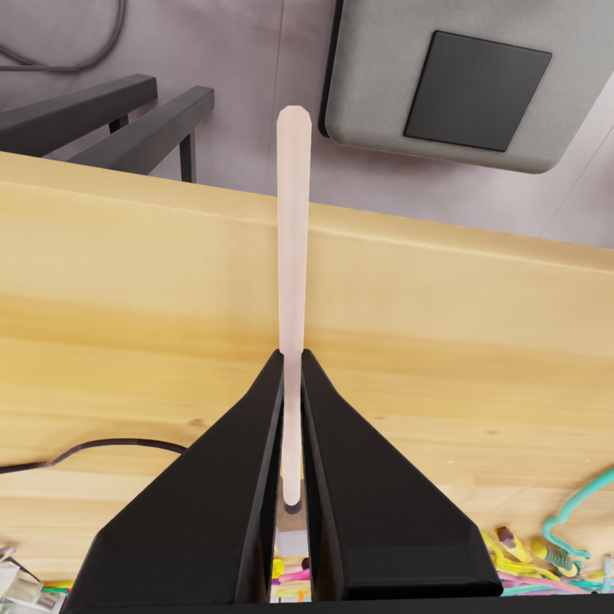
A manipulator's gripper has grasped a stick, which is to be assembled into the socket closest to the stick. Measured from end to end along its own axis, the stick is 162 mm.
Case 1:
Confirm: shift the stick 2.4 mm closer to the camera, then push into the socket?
No. That move goes the wrong way. Tilt the stick's rear end 7 degrees closer to the camera, pivoting on its leading end. Shift the stick 2.4 mm farther from the camera. Then guide it straight in.
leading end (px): [291, 500]
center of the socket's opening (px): [292, 504]
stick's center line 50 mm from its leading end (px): [292, 434]
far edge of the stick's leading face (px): [291, 493]
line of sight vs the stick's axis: 27 degrees
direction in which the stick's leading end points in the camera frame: [-0.03, 0.84, 0.54]
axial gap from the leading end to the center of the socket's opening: 11.5 mm
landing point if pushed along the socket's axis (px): [291, 509]
